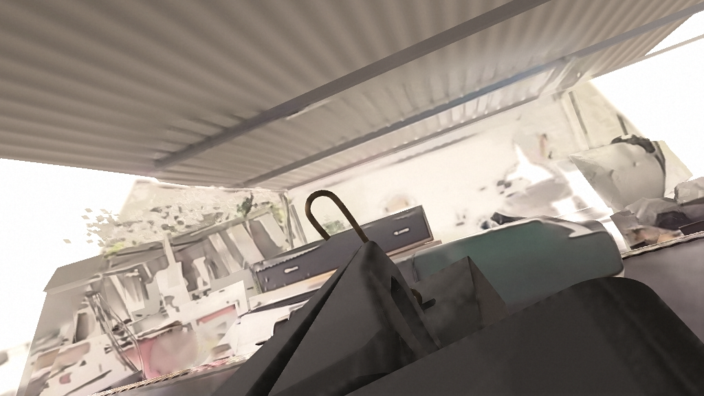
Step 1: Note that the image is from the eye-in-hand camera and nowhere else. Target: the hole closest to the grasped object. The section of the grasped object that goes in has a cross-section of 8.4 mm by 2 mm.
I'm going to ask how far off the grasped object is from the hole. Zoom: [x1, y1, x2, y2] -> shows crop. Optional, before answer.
[370, 280, 470, 380]
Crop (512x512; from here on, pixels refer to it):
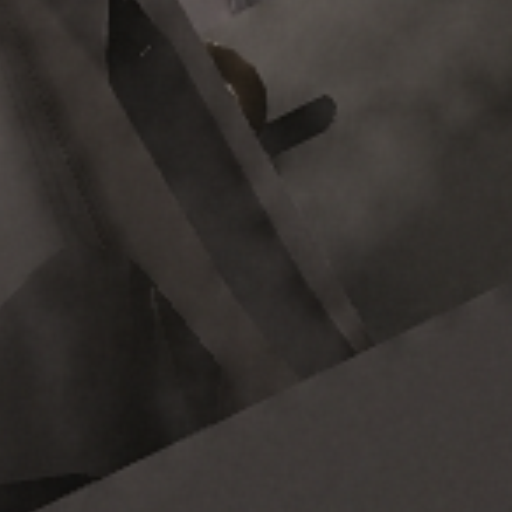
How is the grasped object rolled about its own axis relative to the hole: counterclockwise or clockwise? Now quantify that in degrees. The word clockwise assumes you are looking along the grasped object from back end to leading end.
counterclockwise, 17.5 degrees
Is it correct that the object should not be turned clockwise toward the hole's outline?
No
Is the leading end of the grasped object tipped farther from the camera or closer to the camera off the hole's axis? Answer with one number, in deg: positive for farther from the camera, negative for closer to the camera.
-10.5
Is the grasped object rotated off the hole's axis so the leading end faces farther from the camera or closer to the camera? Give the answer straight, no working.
closer
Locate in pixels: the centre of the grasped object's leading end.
[241, 157]
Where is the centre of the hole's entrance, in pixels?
[270, 139]
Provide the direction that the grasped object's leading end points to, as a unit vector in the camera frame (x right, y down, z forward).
[0.61, 0.79, 0.08]
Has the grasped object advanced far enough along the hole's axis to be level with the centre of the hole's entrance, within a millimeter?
yes
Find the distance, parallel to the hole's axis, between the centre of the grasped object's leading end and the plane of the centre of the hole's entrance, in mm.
0.4 mm
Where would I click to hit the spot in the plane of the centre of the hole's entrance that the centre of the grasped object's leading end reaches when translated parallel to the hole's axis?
[245, 161]
